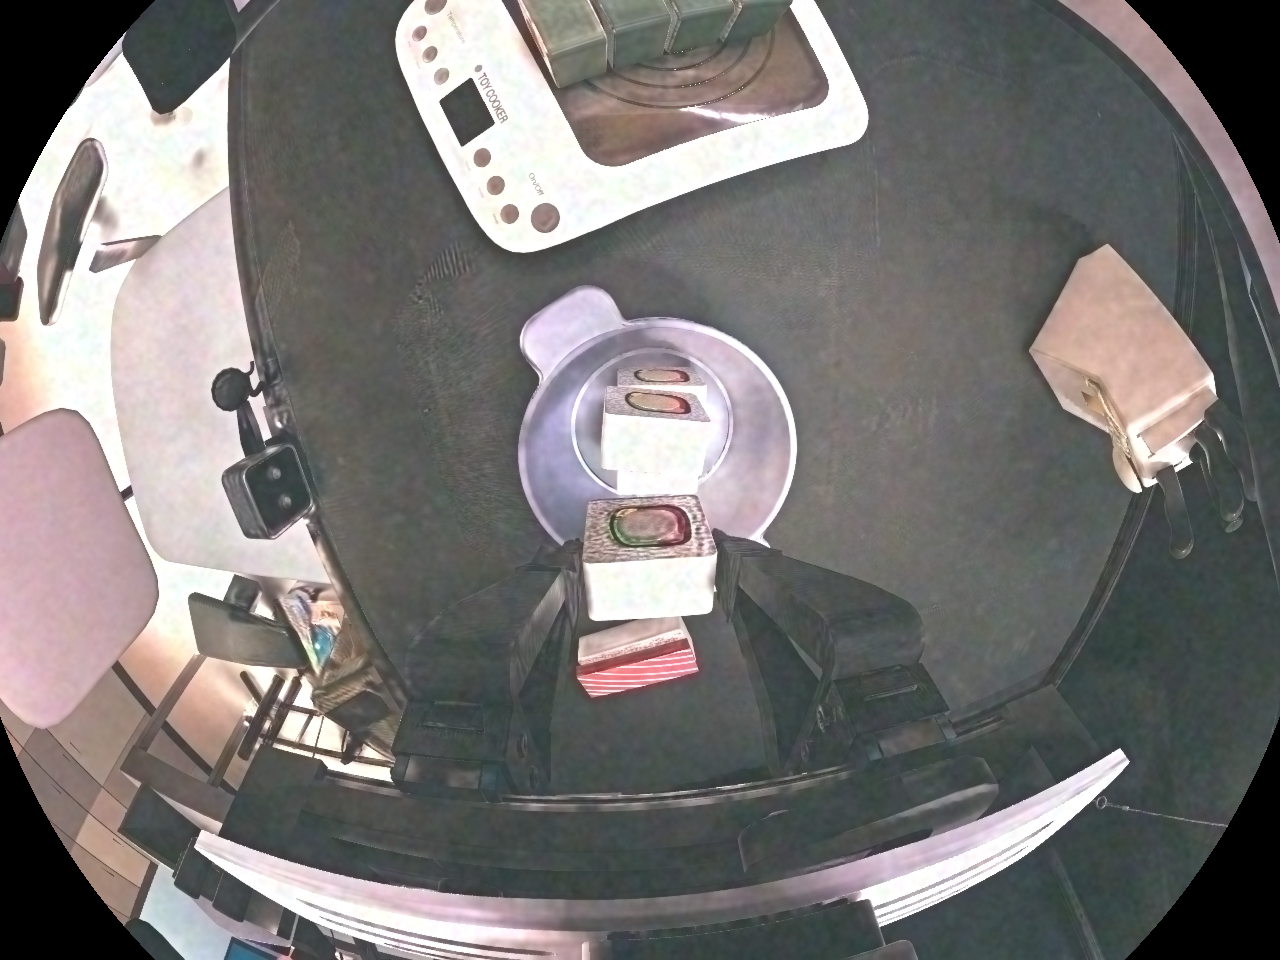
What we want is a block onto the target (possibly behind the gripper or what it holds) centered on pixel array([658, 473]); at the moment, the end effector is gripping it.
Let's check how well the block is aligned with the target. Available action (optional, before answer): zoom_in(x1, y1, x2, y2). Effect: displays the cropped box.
zoom_in(480, 370, 710, 600)
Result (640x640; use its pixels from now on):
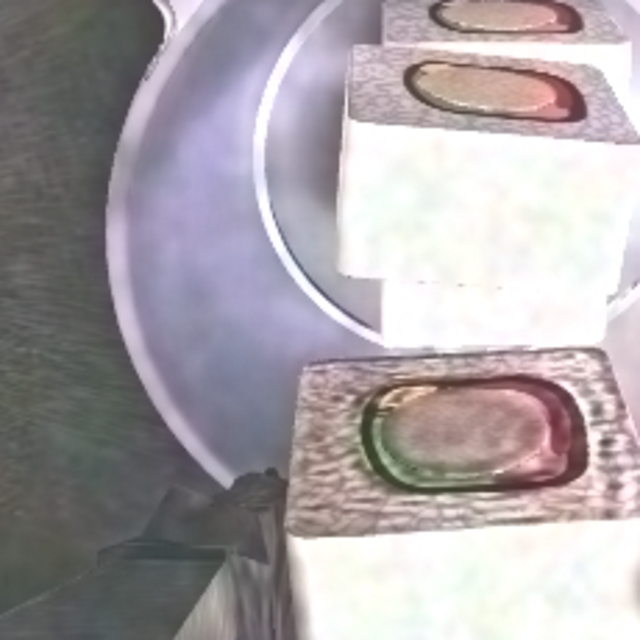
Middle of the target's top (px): [497, 288]
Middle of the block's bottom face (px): [456, 425]
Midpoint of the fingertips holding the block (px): [462, 493]
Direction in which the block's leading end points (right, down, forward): [-0.06, -0.44, 0.90]
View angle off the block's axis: 31°
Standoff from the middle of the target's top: 48.6 mm
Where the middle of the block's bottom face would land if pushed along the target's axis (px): [435, 263]

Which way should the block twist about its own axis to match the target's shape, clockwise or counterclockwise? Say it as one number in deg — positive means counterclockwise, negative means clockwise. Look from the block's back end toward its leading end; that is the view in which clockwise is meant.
-1

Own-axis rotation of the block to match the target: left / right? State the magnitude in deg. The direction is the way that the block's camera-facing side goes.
Right, 1°

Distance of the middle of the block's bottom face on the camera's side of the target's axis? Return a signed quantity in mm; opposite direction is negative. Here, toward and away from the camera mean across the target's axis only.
6.2

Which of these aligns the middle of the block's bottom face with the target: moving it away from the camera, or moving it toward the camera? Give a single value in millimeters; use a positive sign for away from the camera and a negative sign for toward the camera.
6.2
